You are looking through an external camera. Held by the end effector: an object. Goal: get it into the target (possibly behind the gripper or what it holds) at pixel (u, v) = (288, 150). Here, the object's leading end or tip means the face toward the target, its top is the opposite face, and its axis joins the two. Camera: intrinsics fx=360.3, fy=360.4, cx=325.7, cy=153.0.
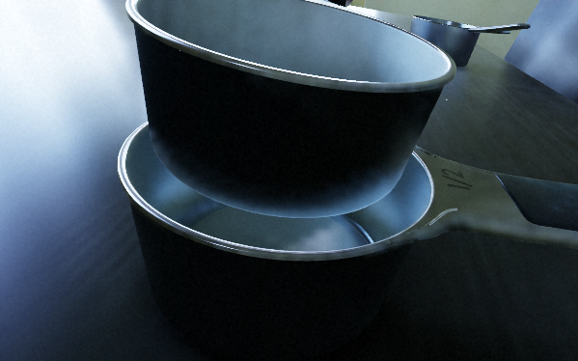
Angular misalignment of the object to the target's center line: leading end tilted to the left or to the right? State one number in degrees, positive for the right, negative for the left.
-2
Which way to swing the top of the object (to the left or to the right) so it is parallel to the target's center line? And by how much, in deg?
2 degrees left
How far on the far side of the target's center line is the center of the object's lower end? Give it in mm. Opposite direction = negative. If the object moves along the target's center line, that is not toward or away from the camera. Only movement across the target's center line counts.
-5
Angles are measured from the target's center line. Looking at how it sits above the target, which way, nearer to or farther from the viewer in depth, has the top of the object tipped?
Toward the viewer
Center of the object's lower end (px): [283, 140]
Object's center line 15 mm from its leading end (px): [293, 77]
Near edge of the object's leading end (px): [271, 221]
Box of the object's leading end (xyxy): [153, 91, 398, 223]
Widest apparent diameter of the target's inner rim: 306 px
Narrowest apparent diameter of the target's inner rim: 144 px
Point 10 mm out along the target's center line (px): [293, 112]
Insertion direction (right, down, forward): [-0.16, 0.88, 0.44]
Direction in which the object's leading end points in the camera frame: [-0.20, 0.84, 0.50]
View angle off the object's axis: 60 degrees
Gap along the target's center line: 5 mm
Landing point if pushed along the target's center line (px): [281, 159]
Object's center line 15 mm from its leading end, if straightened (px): [291, 75]
